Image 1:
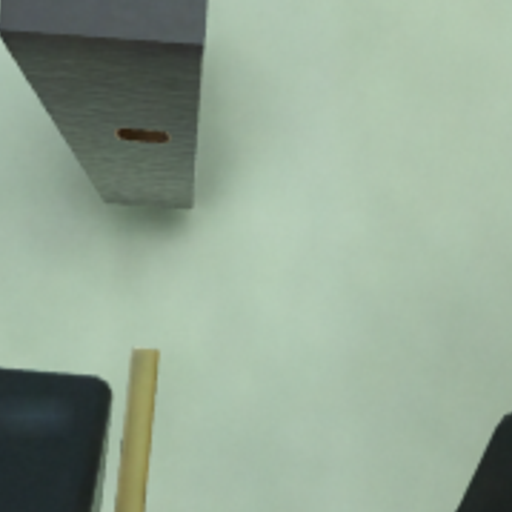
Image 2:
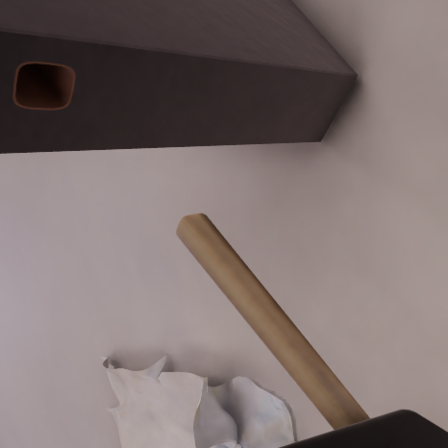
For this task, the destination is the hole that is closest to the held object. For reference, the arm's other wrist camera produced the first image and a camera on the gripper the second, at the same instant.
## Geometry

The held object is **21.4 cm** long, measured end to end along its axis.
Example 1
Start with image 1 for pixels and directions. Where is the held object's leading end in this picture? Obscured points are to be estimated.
(145, 348)
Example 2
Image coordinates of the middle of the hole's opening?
(142, 136)
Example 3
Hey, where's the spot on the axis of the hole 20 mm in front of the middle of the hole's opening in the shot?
(132, 270)
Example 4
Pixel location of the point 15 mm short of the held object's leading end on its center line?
(135, 452)
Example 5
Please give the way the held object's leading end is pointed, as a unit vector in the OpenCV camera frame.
[0.09, -0.99, 0.12]
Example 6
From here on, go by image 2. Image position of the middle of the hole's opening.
(45, 86)
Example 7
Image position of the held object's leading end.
(189, 223)
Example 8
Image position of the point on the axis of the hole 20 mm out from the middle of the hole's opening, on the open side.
(121, 184)
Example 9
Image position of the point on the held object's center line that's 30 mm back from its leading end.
(318, 382)
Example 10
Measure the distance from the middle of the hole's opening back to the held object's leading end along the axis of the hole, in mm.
30.9 mm
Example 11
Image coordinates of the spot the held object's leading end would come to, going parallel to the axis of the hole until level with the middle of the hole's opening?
(69, 72)
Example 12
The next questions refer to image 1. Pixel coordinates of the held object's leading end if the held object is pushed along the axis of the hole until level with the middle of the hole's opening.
(161, 142)
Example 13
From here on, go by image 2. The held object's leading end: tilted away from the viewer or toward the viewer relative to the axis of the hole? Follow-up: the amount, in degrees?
toward, 2 degrees
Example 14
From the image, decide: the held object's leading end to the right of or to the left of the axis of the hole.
right
